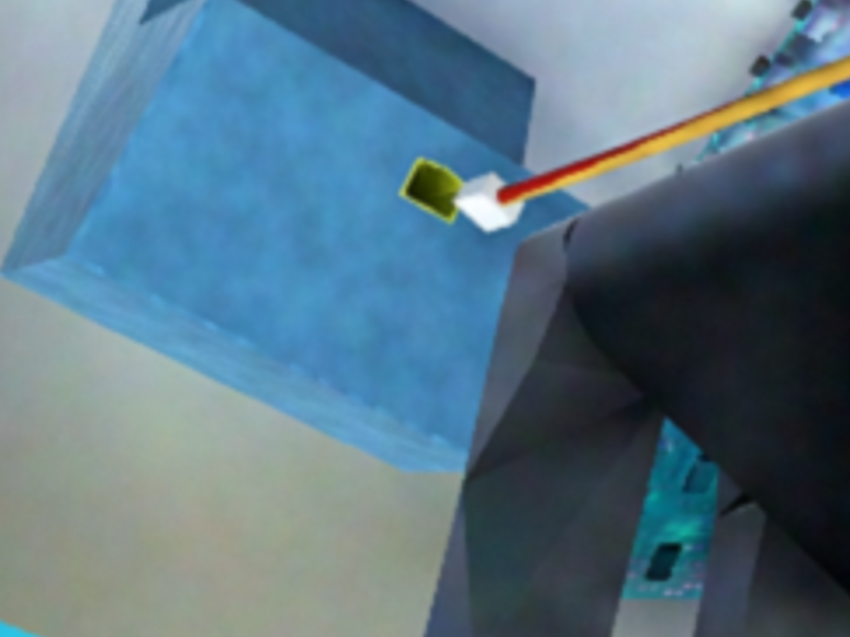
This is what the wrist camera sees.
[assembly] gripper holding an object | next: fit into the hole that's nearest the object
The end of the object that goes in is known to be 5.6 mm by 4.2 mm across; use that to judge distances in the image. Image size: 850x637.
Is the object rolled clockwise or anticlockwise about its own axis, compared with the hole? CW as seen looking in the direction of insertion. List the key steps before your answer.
Across its leading end, its midline runs from (458, 190) to (491, 221)
Matched to the hole, that would run from (457, 194) to (493, 217)
So it's rolled about 10° clockwise
Answer: clockwise

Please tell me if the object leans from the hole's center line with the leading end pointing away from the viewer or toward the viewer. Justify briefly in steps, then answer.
If it were straight, the object would be seen about 26° from end-on
It's seen about 37° from end-on
Its back end leans 37 - 26 = 11° away from the viewer, so its leading end points toward the viewer
Answer: toward

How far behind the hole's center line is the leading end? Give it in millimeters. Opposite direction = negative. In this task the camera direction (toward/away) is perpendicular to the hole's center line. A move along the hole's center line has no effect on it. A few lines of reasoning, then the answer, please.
Leading end at (475, 205), hole at (435, 188)
Gap along the axis ≈ 5.5 mm
Pushed straight in, it lands at (455, 210)
Its miss has a component of 13.7 px away from the viewer
Scale that way ≈ 7.9 px/mm
Offset = 13.7 / 7.9 = 1.7 mm
Answer: +1.7

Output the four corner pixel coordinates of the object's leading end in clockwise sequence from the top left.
(466, 179), (498, 209), (484, 232), (451, 202)
